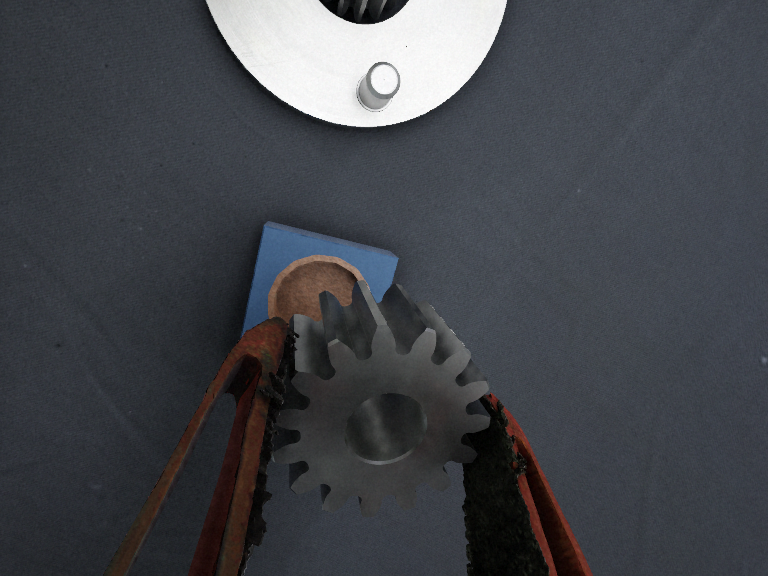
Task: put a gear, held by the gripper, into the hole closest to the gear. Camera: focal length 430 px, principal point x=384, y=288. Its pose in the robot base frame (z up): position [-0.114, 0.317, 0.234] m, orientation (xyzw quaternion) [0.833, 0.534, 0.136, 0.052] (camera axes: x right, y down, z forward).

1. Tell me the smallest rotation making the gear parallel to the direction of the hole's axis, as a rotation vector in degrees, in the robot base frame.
[-1, -6, 0]
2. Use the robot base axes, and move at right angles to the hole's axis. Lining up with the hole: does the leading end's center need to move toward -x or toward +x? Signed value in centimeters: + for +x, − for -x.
0.97
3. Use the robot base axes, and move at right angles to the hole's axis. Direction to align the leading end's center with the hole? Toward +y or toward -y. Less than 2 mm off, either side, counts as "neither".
-y
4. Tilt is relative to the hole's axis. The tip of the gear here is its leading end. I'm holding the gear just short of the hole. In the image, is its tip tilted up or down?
Up
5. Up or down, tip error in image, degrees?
Up 6°
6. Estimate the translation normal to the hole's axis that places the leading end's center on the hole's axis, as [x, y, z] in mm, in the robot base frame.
[9.7, -12.7, 0.0]
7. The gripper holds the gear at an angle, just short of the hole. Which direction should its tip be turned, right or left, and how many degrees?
Right, 2 degrees
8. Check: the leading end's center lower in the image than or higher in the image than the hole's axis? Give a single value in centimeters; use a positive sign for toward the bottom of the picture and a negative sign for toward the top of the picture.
-1.39
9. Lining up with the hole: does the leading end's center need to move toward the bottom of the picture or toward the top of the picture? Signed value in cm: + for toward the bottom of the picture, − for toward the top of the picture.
1.39
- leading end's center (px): x=364, y=363
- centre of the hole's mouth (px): x=320, y=306
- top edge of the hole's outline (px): x=319, y=260
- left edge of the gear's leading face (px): x=273, y=371
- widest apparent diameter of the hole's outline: 92 px
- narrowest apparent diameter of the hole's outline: 87 px
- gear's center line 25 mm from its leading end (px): x=386, y=429
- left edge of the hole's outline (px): x=273, y=308
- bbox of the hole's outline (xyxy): [274, 260, 365, 348]
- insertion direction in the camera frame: [-0.17, -0.23, 0.96]
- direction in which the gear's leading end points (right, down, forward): [-0.20, -0.33, 0.92]
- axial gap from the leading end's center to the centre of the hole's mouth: 10.08 cm
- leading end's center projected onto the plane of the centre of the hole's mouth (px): x=336, y=276
